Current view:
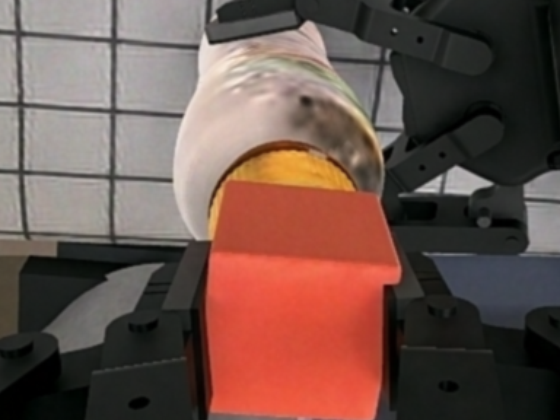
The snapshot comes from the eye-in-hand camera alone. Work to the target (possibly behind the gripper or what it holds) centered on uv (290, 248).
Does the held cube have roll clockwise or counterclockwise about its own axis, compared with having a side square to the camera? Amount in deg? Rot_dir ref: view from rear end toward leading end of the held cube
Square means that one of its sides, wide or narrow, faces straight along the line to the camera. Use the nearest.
clockwise, 8 degrees
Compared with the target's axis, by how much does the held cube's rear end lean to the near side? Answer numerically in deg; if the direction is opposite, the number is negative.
1
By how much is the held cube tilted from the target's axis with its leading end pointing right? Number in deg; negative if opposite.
3
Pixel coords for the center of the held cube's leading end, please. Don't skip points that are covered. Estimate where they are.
(294, 253)
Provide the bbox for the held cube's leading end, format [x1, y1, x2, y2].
[213, 177, 378, 323]
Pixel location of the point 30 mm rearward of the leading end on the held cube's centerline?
(296, 328)
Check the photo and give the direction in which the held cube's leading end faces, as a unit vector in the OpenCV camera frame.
[-0.05, -0.33, 0.94]
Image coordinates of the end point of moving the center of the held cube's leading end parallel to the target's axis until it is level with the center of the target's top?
(293, 248)
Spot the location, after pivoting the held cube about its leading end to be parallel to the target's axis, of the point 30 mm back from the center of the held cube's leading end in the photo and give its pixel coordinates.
(305, 329)
